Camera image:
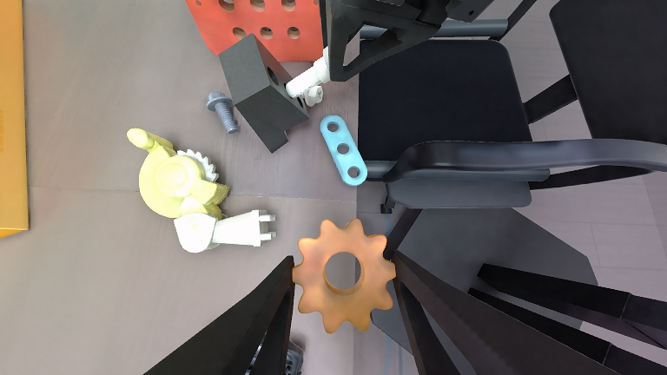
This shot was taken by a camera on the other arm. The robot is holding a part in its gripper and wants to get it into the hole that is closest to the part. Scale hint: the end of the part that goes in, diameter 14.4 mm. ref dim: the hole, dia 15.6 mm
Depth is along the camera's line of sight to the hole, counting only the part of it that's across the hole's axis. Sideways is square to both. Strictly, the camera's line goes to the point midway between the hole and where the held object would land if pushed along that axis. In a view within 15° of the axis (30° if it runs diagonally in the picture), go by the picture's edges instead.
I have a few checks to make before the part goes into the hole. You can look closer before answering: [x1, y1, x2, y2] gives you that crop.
[270, 40, 370, 140]
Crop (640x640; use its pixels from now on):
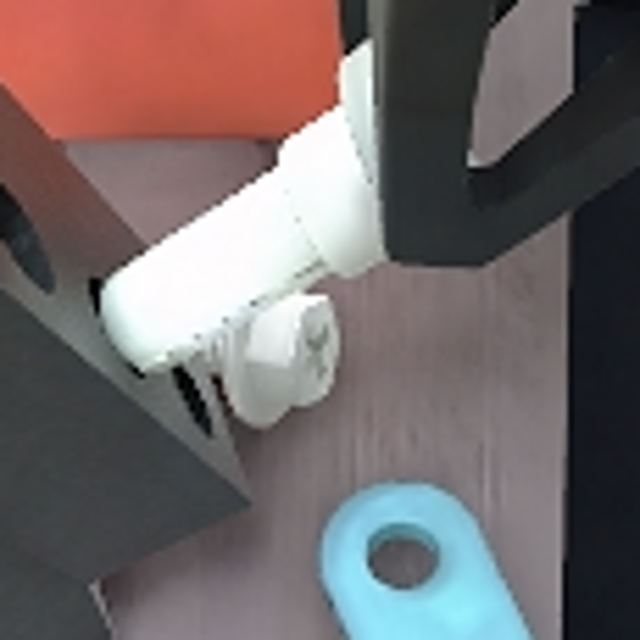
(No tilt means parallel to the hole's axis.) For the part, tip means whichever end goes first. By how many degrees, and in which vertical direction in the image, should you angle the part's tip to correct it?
3.0° up
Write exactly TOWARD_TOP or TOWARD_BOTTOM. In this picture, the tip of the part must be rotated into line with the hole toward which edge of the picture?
TOWARD_TOP
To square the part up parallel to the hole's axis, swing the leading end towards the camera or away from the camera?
Towards
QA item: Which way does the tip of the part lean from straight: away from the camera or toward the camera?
The tip leans 13.4° away from the camera.
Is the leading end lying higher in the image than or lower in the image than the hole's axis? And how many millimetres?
1.0 mm lower
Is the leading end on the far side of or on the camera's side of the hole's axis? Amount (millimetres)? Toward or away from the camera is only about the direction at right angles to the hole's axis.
Can't tell exactly from this view: probably between 13.0 mm to the camera's side and 2.0 mm to the far side. A closer look or another angle would help.
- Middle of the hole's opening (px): (117, 327)
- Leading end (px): (125, 332)
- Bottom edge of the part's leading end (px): (150, 375)
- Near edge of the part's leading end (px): (106, 343)
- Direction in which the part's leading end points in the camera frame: [-0.85, 0.25, 0.46]
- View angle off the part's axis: 62.1°
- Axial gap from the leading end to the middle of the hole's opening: 1.8 mm
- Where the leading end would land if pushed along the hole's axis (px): (115, 337)
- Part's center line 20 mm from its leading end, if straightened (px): (240, 270)
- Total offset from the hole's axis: 4.2 mm
